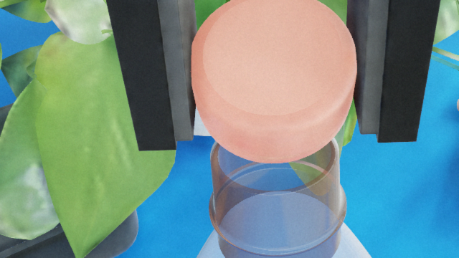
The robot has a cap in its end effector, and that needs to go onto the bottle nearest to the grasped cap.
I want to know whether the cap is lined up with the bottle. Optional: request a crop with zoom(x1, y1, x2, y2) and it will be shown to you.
zoom(120, 0, 370, 250)
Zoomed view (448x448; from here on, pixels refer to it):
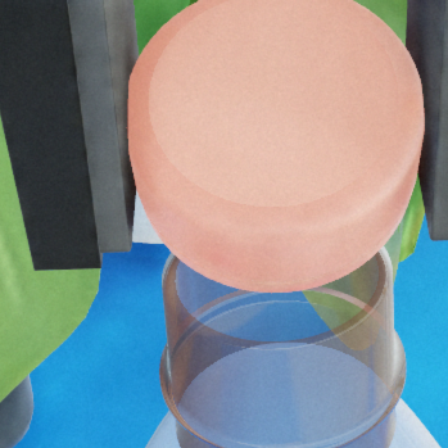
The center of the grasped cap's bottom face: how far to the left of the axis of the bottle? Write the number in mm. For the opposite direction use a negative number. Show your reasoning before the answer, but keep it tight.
Bottom at (274, 169), bottle at (276, 272)
Gap along the axis ≈ 10.9 mm
Pushed straight on, it lands at (278, 248)
Its miss has a component of 3.7 px to the right
Scale that way ≈ 9.04 px/mm
Offset = 3.7 / 9.04 = 0.4 mm
=> -0.4
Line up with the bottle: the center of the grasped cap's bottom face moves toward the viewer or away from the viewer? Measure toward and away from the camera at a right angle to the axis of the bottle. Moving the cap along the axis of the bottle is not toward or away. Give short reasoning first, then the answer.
Bottom at (274, 169), bottle at (276, 272)
Gap along the axis ≈ 10.9 mm
Pushed straight on, it lands at (278, 248)
Its miss has a component of 24.4 px away from the viewer
Scale that way ≈ 5.69 px/mm
Offset = 24.4 / 5.69 = 4.3 mm
=> toward
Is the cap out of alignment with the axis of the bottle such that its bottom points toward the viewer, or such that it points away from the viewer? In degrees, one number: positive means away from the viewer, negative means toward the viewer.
26
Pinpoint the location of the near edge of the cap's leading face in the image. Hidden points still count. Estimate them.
(280, 295)
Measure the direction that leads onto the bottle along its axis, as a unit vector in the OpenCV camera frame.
[0.08, 0.79, 0.61]
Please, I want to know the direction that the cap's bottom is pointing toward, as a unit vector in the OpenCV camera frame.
[0.06, 0.44, 0.90]
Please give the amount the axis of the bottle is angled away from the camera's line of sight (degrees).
50
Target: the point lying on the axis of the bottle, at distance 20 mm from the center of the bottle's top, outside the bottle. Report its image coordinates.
(268, 119)
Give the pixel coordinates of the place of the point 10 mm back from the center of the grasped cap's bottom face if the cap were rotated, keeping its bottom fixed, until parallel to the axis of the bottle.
(270, 89)
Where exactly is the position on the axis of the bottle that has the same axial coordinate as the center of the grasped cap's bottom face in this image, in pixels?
(272, 192)
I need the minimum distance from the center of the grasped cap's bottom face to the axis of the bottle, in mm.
4.3
